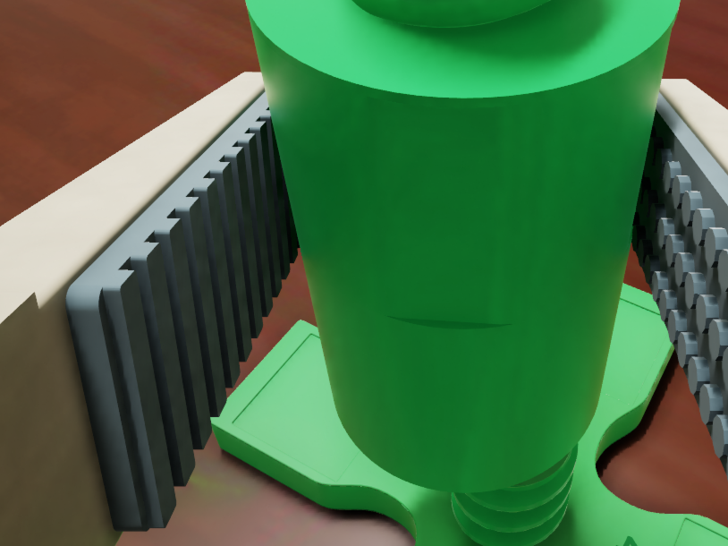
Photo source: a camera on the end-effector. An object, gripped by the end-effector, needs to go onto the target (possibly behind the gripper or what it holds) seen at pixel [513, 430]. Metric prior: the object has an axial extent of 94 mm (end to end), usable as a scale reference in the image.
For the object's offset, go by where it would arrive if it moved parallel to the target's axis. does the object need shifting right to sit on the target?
yes
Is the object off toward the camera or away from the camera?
toward the camera
